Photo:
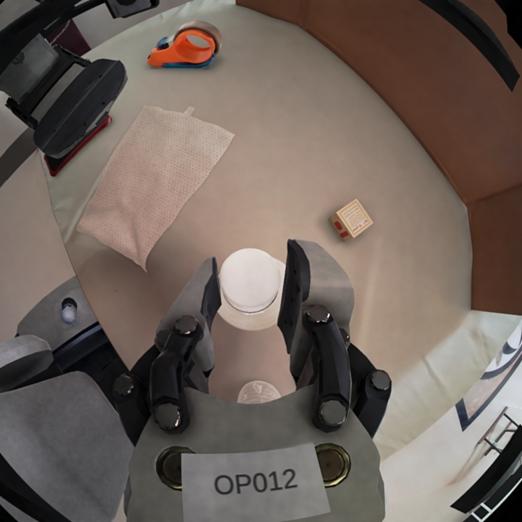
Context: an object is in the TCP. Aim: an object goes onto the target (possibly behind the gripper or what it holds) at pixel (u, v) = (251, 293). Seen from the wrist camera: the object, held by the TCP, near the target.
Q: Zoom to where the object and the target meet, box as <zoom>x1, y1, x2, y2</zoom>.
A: <zoom>180, 220, 300, 340</zoom>
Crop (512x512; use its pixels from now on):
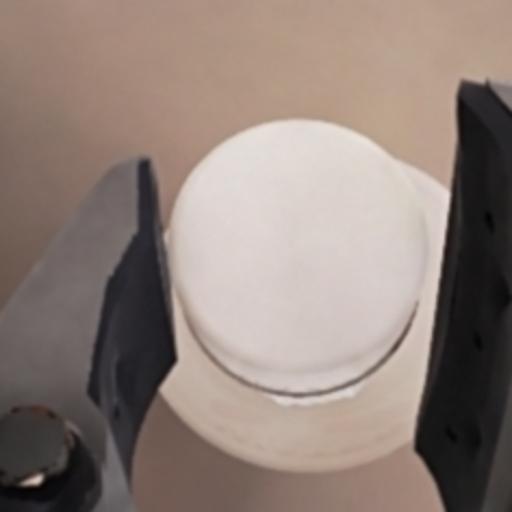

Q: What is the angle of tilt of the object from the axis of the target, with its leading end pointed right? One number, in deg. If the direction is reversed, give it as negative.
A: +1

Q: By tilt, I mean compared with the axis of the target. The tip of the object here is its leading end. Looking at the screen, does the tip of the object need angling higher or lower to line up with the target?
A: Higher

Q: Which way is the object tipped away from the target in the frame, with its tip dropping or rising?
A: dropping

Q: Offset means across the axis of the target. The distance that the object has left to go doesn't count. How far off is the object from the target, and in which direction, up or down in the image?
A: 5.2 mm up

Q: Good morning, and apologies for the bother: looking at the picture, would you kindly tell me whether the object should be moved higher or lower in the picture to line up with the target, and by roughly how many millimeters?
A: Lower, by 5.2 mm

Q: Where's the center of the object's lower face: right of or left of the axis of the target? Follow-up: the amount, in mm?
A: Left, 1.0 mm

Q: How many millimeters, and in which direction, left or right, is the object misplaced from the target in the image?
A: 1.0 mm, left

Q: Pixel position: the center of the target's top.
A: (306, 314)

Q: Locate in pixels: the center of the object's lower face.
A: (299, 277)

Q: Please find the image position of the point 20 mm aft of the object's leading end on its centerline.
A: (296, 241)

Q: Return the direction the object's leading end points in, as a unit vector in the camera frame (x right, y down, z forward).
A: [-0.02, 0.30, 0.95]

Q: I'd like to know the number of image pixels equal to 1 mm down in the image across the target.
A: 7.2

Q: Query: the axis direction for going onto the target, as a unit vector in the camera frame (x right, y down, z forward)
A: [-0.04, 0.07, 1.00]

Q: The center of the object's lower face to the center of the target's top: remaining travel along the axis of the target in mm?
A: Unclear when looking along the axis: probably 0 to 12 mm. A side view would settle it.

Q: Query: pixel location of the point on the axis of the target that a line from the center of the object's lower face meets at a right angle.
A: (306, 317)

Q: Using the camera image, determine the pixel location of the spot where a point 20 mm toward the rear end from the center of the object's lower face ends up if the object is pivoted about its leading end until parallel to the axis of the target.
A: (299, 281)

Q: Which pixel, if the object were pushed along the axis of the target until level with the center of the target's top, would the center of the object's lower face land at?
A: (299, 276)
